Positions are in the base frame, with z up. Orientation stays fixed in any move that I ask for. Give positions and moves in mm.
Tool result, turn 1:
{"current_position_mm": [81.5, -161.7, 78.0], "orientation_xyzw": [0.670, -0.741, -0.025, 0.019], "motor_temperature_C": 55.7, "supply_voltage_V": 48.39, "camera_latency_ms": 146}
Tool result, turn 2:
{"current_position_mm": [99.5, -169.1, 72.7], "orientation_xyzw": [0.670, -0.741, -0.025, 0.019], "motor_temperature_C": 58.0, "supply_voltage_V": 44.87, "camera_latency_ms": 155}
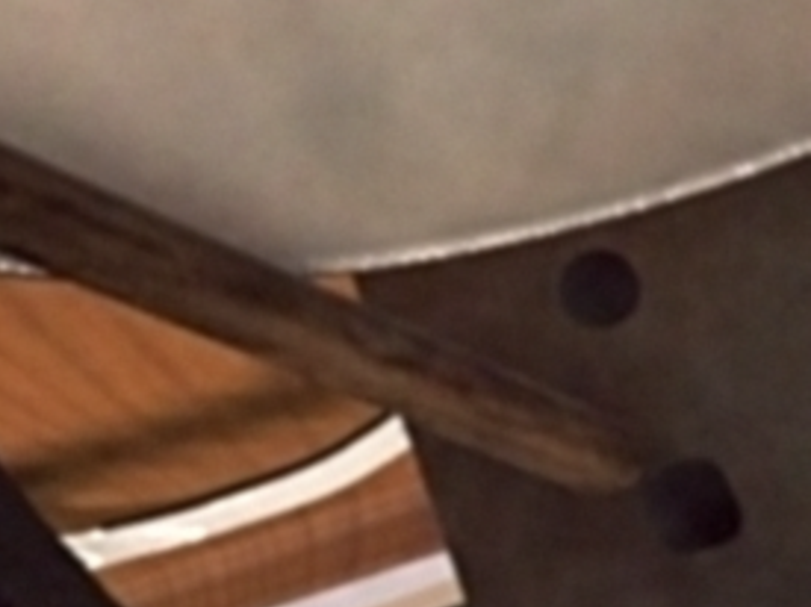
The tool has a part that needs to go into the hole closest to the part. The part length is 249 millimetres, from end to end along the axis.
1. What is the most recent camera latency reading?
155 ms
